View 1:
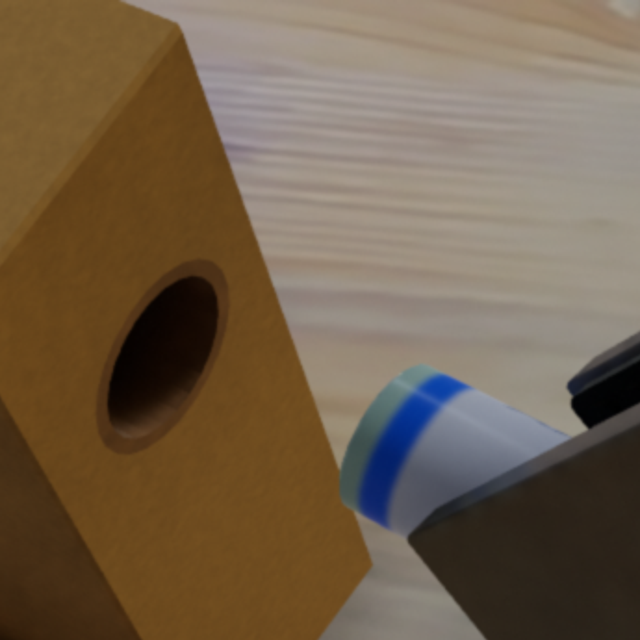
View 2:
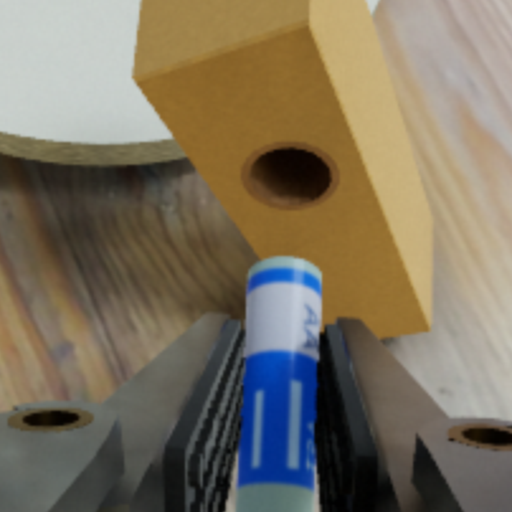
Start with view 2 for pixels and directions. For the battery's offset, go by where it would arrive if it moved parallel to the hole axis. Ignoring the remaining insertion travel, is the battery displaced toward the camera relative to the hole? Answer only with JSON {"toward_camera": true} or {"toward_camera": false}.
{"toward_camera": true}
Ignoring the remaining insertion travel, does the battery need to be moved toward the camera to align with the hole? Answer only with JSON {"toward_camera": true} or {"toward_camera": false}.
{"toward_camera": false}
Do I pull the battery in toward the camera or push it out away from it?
Push it out away from the camera, 3.5 mm.
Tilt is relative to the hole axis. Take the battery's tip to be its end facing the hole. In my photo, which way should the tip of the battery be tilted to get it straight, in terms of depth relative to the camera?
Away from the camera
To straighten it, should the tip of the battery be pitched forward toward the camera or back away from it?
The tip should be pitched back away from the camera.
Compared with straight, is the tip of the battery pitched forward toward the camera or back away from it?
The tip is pitched forward toward the camera.
